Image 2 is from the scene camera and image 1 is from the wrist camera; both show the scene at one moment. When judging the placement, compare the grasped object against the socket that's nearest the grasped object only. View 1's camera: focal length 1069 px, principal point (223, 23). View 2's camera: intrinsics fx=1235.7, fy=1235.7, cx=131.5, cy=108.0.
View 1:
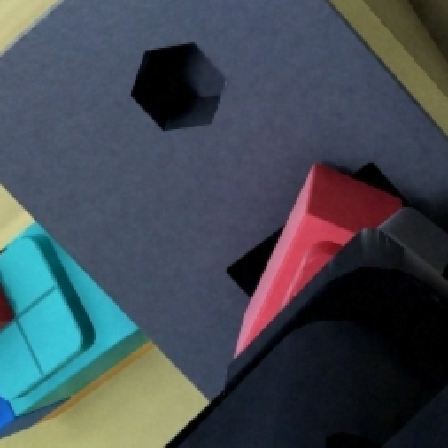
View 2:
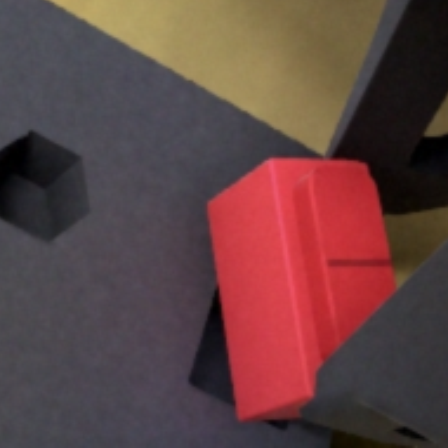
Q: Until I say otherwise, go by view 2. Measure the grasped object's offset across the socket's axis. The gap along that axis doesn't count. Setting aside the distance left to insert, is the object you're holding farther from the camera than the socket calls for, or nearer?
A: Nearer
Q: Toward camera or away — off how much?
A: 1.0 mm toward the camera.
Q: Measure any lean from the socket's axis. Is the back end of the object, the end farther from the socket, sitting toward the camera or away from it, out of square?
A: Toward the camera
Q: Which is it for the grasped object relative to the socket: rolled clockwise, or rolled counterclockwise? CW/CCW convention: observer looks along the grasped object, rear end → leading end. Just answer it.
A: counterclockwise
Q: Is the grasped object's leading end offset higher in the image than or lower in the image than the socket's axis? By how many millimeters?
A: lower, 0.5 mm
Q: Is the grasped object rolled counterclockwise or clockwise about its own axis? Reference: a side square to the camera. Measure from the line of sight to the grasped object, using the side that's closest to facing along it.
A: clockwise
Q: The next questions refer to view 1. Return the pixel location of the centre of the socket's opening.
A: (327, 251)
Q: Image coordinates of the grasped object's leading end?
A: (321, 259)
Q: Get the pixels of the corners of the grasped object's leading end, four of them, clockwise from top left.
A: (314, 161), (403, 199), (327, 352), (243, 315)
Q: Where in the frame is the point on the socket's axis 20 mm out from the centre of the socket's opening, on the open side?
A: (326, 314)
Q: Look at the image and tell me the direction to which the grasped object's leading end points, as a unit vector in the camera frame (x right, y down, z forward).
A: [0.15, -0.26, 0.95]
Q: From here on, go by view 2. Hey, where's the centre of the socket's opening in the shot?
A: (266, 304)
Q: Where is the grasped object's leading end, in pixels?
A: (269, 307)
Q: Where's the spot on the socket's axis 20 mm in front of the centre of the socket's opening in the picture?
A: (344, 268)
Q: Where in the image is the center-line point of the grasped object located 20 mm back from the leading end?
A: (343, 270)
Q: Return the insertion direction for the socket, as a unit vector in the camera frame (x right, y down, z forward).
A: [-0.43, 0.37, 0.82]
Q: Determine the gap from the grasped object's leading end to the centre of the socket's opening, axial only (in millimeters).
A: 2.0 mm
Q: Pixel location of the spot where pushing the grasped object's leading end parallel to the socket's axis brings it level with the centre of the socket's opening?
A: (262, 310)
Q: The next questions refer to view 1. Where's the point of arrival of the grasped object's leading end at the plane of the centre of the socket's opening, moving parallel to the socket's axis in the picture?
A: (321, 253)
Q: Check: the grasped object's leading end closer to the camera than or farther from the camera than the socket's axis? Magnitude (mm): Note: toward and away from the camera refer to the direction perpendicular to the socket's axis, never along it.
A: farther, 0.5 mm
